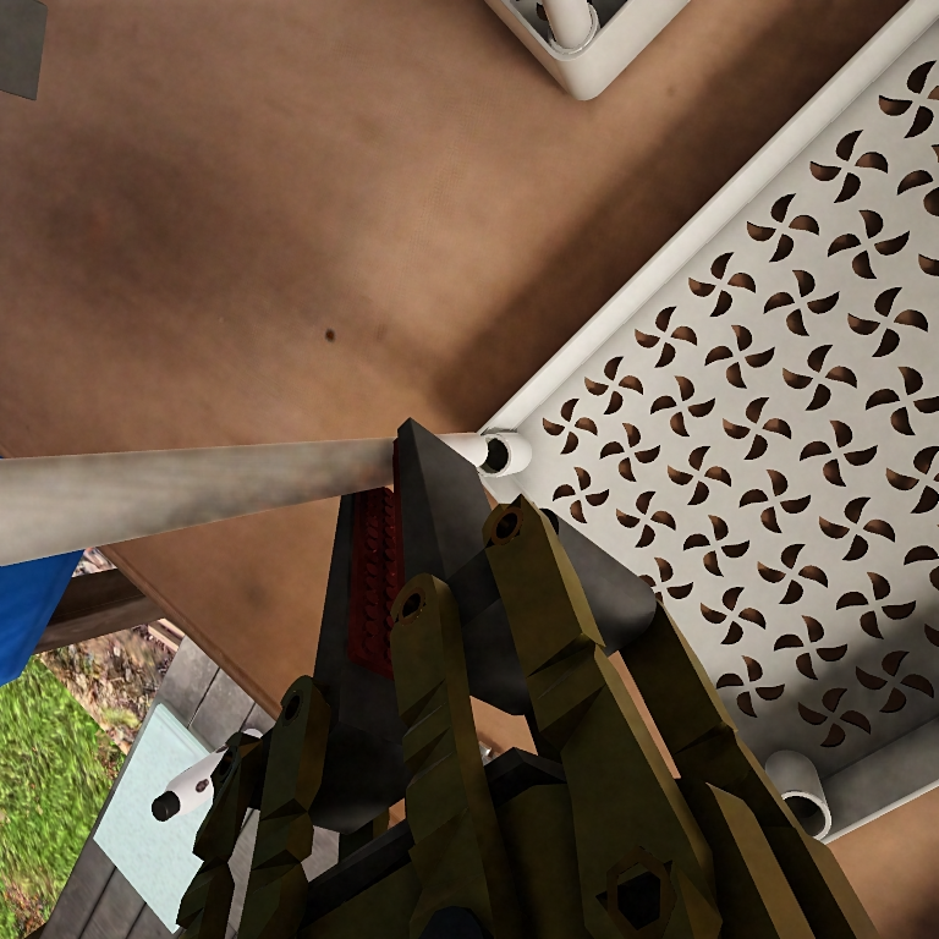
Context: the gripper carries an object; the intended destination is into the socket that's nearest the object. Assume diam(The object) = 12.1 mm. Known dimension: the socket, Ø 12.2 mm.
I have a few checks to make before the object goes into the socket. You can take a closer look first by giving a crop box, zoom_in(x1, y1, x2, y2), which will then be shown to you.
zoom_in(420, 360, 550, 490)
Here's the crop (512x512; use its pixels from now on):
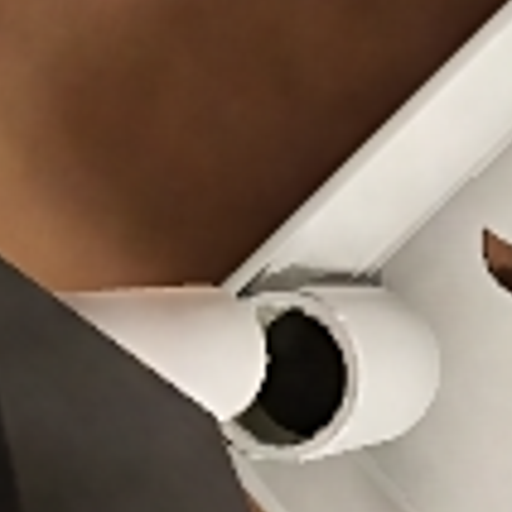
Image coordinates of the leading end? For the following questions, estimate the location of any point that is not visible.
(201, 354)
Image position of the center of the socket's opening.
(279, 375)
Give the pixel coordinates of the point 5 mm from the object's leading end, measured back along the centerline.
(180, 357)
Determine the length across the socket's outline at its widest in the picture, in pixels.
136
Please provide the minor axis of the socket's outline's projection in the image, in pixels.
127
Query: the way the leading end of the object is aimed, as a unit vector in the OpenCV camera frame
[0.37, -0.08, 0.92]
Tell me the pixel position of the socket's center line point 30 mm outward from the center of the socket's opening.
(147, 392)
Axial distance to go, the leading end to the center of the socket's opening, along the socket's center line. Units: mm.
10.1 mm
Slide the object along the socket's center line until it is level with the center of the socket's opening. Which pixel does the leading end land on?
(243, 350)
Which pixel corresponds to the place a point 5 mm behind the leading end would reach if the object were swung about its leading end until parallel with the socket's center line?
(179, 357)
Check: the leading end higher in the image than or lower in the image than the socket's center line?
higher
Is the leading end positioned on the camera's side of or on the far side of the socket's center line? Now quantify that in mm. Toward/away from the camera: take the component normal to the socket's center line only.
3.1 mm to the far side
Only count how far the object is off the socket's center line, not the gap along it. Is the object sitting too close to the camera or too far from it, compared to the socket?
Too far
